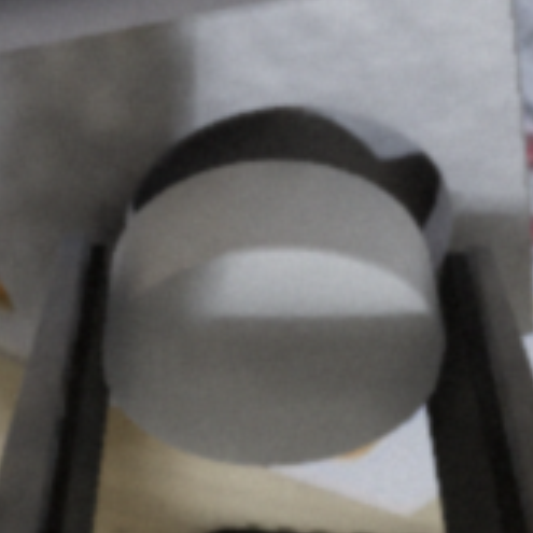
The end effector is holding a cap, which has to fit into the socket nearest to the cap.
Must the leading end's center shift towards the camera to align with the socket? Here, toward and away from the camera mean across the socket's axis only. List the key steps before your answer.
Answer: Leading end at (270, 283), socket at (290, 238)
Gap along the axis ≈ 5.4 mm
Pushed straight in, it lands at (269, 260)
Its miss has a component of 20.7 px away from the camera
Scale that way ≈ 4.27 px/mm
Offset = 20.7 / 4.27 = 4.8 mm
Answer: yes
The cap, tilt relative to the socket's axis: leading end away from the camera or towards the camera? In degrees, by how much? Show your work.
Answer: If it were straight, the cap would be seen about 45° from end-on
It's seen about 45° from end-on
Its rear end leans 45 - 45 = 0°
Answer: 0°
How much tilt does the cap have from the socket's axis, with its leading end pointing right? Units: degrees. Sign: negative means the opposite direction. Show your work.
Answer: Leading end at (270, 283)
10 mm back along its center line: (273, 327)
If it were straight, that would be at (273, 327)
The difference has a component of 0.9 px left
At about 6.37 px/mm, that's 0.9 / 6.37 = 0.1 mm
Its rear end leans asin(0.1 / 10) = 1° that way, so its leading end points right
Answer: 1
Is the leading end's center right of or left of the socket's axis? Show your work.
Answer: Leading end at (270, 283), socket at (290, 238)
Gap along the axis ≈ 5.4 mm
Pushed straight in, it lands at (269, 260)
Its miss has a component of 22.8 px left
Scale that way ≈ 5.99 px/mm
Offset = 22.8 / 5.99 = 3.8 mm
Answer: left
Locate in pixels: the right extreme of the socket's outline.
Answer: (452, 222)
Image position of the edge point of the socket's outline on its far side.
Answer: (297, 344)
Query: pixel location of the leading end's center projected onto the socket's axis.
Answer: (292, 260)
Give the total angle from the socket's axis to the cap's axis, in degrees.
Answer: 1°
